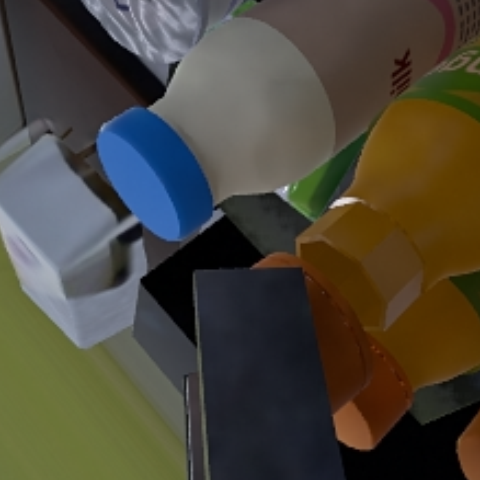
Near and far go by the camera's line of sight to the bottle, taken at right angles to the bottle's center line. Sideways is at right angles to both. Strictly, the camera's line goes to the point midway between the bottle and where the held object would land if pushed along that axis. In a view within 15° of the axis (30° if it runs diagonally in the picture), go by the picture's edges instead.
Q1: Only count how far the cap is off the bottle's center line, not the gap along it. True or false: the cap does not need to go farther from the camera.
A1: False

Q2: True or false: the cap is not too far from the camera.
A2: True

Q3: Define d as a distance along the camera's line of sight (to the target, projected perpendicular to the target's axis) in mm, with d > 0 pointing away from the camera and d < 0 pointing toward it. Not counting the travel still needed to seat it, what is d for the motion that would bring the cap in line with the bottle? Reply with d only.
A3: 1.8

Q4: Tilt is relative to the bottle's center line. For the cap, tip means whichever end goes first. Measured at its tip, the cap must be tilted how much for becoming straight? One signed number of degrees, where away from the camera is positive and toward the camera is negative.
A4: -4°

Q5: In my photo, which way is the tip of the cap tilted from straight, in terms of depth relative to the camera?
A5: Away from the camera

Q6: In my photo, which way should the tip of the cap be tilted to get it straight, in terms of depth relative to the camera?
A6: Toward the camera

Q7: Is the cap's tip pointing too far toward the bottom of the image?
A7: Yes

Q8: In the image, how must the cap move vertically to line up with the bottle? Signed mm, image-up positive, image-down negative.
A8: +2.0 mm

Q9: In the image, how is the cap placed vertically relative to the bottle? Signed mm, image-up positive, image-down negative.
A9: -2.0 mm
